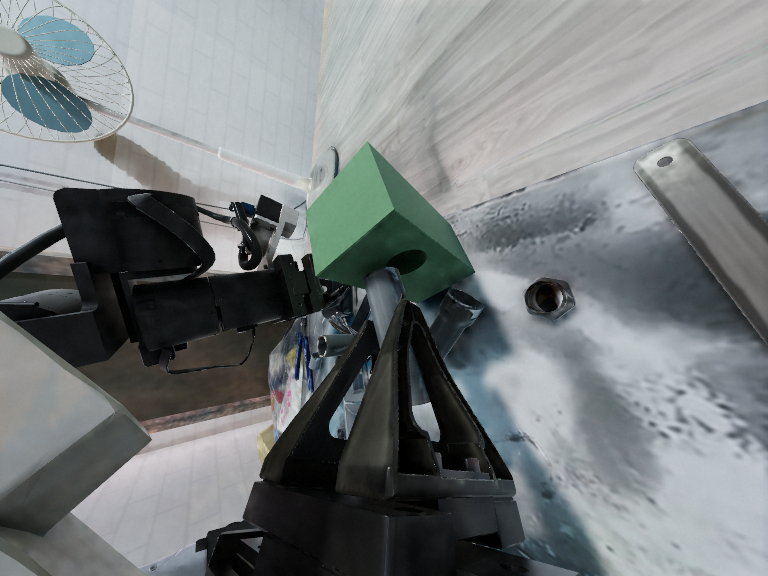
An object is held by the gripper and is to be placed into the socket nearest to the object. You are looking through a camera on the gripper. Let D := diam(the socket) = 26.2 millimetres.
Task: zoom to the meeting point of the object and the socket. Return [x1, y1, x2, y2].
[280, 200, 520, 440]
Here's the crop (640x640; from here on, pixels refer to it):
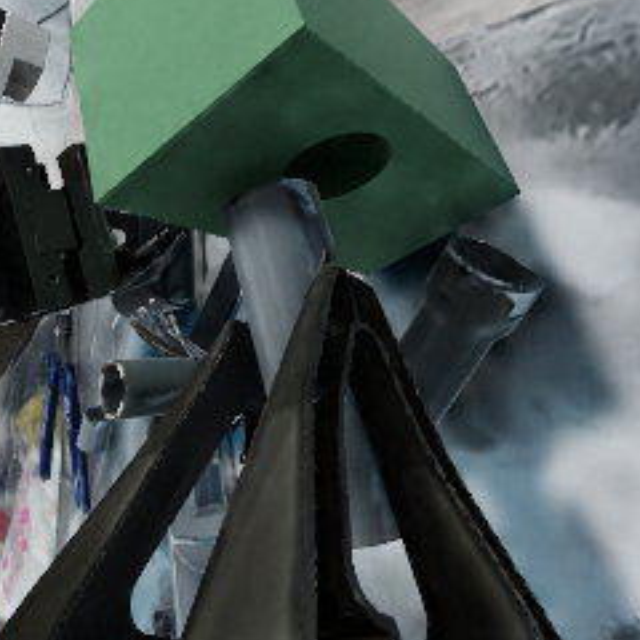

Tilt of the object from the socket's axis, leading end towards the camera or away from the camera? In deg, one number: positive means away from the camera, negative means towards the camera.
-7

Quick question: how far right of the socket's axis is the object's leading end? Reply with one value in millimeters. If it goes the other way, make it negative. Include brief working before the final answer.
Leading end at [268, 198], socket at [335, 169]
Gap along the axis ≈ 2.7 mm
Pushed straight in, it lands at [265, 188]
Its miss has a component of 73.1 px left
Scale that way ≈ 4.42 px/mm
Offset = 73.1 / 4.42 = 16.5 mm
=> -16.5

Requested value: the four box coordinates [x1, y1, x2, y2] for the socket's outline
[280, 132, 391, 200]

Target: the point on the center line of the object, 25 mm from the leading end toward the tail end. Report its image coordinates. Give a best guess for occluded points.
[297, 304]

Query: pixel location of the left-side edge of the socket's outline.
[281, 187]

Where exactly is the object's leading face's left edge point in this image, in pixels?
[222, 213]

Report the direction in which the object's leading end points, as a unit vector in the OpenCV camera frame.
[-0.25, -0.91, 0.33]

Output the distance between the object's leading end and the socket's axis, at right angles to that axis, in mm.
16.6
